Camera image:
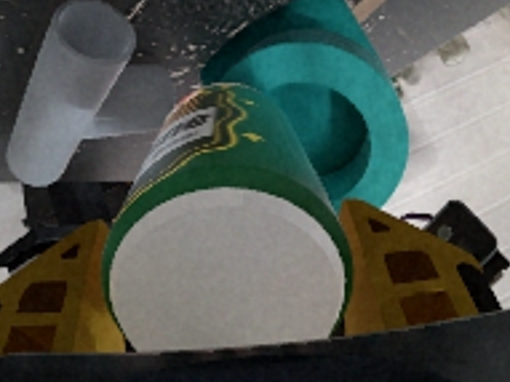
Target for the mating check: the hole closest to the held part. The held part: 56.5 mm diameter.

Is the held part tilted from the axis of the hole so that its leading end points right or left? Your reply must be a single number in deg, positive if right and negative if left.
-10
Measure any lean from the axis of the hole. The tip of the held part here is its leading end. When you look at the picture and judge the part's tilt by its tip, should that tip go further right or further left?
The tip should go further right.
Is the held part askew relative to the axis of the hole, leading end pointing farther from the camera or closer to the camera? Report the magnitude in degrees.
Farther, 10 degrees
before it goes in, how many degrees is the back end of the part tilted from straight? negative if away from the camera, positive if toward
+10°
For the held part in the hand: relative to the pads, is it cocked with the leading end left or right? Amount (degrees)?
Right, 1 degree
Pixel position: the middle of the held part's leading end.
(227, 141)
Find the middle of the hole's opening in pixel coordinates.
(303, 147)
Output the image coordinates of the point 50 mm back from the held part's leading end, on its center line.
(227, 183)
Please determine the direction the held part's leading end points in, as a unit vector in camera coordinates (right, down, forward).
[-0.01, -0.36, 0.93]
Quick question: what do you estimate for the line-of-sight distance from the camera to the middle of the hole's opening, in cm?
21.3 cm
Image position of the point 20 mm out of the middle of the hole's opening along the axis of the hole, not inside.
(299, 166)
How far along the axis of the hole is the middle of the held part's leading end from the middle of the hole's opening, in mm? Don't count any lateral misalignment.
Hard to tell from this far: roughly 0 to 21 mm. A closer look would settle it.
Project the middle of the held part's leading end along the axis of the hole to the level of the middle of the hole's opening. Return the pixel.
(230, 135)
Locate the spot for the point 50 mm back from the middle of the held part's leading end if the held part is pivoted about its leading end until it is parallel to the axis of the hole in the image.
(194, 195)
